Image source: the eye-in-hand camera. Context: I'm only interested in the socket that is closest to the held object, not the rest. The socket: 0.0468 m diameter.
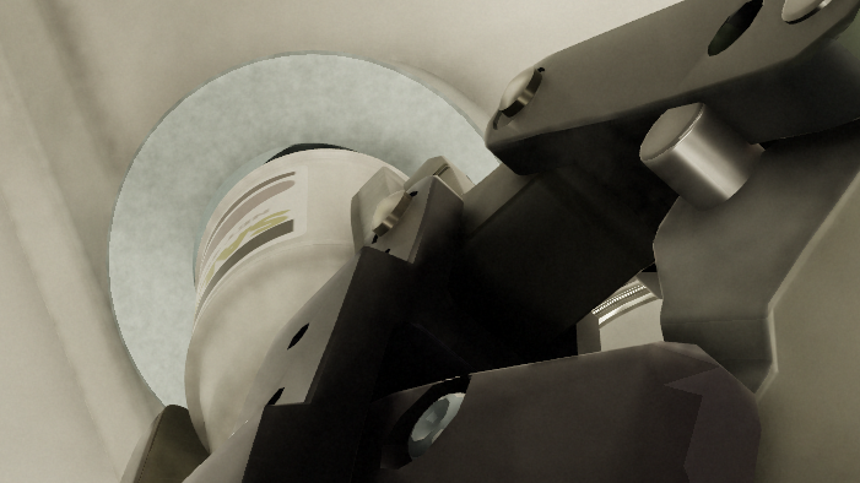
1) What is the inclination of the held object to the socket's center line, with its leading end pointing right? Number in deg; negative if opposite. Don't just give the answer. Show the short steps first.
Leading end at (326, 274)
10 mm back along its center line: (326, 291)
If it were straight, that would be at (315, 284)
The difference has a component of 11.1 px right
At about 5.8 px/mm, that's 11.1 / 5.8 = 1.9 mm
Its tail end leans asin(1.9 / 10) = 11° that way, so its leading end points left
So: -11
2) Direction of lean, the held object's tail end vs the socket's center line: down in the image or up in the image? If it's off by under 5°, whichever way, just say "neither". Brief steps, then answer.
Leading end at (326, 274)
10 mm back along its center line: (326, 291)
If it were straight, that would be at (315, 284)
The difference has a component of 7.0 px down in the image
At about 5.85 px/mm, that's 7.0 / 5.85 = 1.2 mm
Its tail end leans asin(1.2 / 10) = 7° that way, so its leading end points up in the image
So: Down
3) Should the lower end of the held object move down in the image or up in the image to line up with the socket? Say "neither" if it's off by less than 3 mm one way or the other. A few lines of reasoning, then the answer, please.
Leading end at (326, 274), socket at (313, 267)
Gap along the axis ≈ 10.9 mm
Pushed straight in, it lands at (337, 264)
Its miss has a component of 3.2 px up in the image
Scale that way ≈ 5.28 px/mm
Offset = 3.2 / 5.28 = 0.6 mm
So: neither
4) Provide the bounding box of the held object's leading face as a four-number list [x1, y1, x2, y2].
[198, 148, 453, 394]
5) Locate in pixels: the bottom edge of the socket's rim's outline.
(313, 390)
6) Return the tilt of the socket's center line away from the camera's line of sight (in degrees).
15
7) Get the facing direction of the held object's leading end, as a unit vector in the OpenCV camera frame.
[-0.08, -0.17, 0.98]
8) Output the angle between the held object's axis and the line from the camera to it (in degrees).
17
